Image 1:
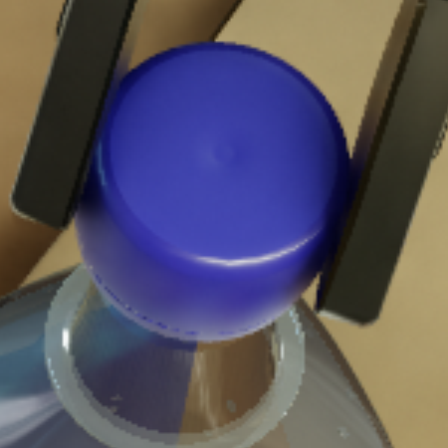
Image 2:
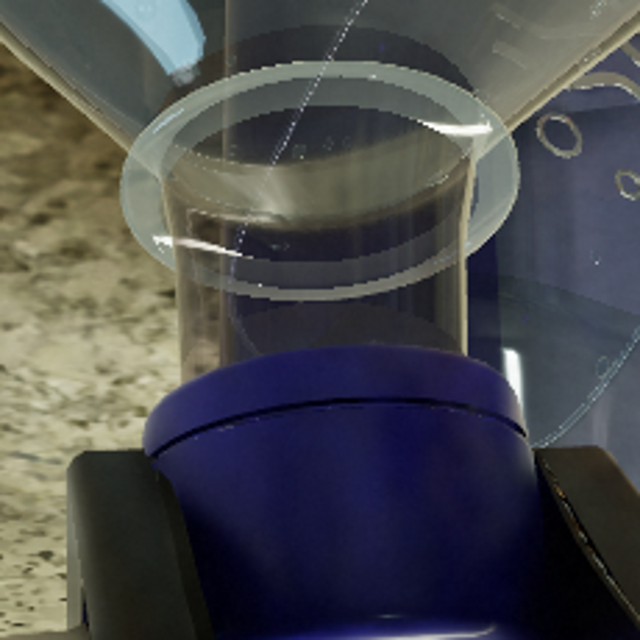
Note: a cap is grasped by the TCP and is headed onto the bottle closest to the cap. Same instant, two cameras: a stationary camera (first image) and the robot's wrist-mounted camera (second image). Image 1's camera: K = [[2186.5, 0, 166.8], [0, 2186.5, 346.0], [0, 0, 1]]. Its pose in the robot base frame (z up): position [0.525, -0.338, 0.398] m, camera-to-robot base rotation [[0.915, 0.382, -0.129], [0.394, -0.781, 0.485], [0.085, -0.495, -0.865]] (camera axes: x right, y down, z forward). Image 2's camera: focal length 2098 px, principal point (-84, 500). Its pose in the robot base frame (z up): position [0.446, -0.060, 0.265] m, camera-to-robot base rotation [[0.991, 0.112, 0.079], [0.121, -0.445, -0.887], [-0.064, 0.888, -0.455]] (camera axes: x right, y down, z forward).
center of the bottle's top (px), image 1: (189, 268)
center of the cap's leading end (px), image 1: (197, 229)
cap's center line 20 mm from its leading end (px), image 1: (221, 159)
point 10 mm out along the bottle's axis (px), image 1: (197, 222)
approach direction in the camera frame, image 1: [-0.08, 0.49, 0.86]
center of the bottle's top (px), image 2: (322, 379)
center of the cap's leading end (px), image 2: (326, 410)
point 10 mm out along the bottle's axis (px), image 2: (325, 488)
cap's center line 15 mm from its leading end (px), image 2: (343, 593)
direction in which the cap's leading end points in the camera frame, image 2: [-0.02, -0.95, 0.31]
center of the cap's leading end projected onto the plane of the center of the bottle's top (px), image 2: (325, 361)
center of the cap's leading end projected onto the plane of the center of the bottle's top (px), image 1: (193, 249)

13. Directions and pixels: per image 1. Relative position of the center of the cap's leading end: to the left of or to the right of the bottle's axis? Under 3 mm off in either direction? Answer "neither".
neither

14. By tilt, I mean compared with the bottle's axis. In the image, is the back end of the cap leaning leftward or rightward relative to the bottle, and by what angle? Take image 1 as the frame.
Rightward, 4°

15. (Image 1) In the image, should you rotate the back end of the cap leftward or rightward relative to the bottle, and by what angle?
Leftward, 4°

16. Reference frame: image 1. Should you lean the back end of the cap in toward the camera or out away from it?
away

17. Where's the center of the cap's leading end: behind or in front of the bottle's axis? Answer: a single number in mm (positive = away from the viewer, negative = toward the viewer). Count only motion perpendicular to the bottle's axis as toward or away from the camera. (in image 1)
2.7

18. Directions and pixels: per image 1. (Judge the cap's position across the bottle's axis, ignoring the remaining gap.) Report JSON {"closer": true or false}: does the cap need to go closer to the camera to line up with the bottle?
{"closer": true}
